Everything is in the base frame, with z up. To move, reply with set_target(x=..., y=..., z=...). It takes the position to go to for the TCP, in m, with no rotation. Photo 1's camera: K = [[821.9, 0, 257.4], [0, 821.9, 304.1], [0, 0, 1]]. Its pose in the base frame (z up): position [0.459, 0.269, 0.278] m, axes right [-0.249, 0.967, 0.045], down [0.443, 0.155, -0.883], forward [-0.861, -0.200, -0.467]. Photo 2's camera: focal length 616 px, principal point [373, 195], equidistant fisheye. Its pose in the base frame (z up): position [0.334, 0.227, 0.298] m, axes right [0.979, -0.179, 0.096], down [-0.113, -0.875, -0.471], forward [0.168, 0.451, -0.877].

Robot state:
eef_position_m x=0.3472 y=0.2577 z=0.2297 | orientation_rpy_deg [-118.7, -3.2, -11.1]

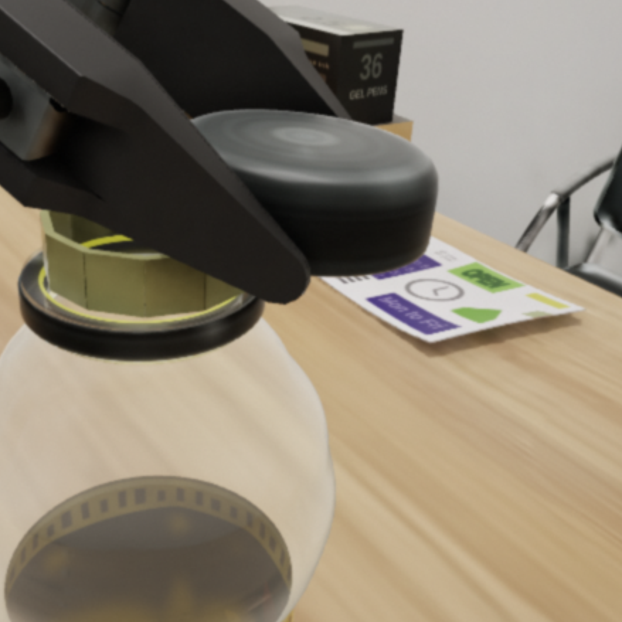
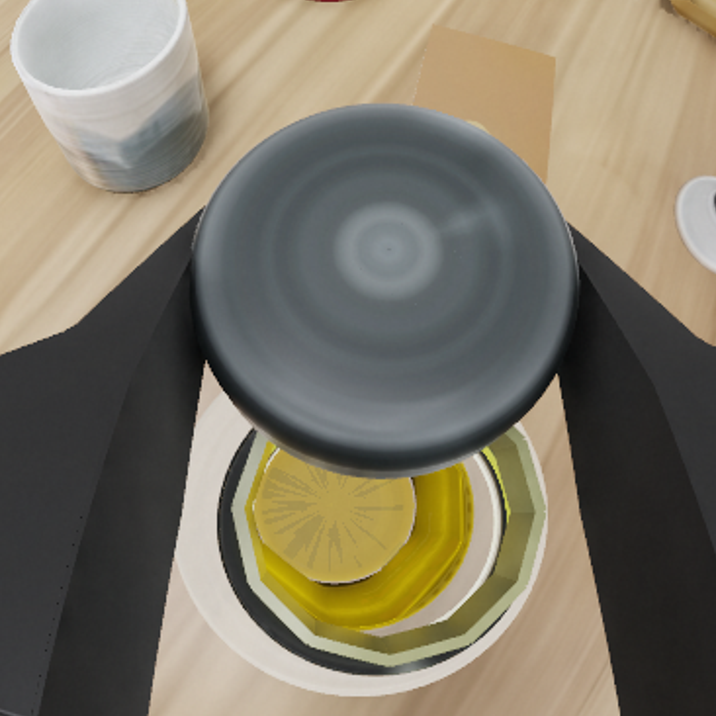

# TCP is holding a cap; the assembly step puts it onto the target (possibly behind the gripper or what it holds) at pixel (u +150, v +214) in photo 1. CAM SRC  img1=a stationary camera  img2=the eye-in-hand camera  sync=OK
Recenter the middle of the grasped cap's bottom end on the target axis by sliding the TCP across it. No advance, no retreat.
set_target(x=0.3445, y=0.2334, z=0.2297)
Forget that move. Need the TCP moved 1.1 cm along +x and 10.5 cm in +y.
set_target(x=0.3582, y=0.3627, z=0.2297)
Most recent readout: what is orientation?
[-118.7, -3.2, -11.1]
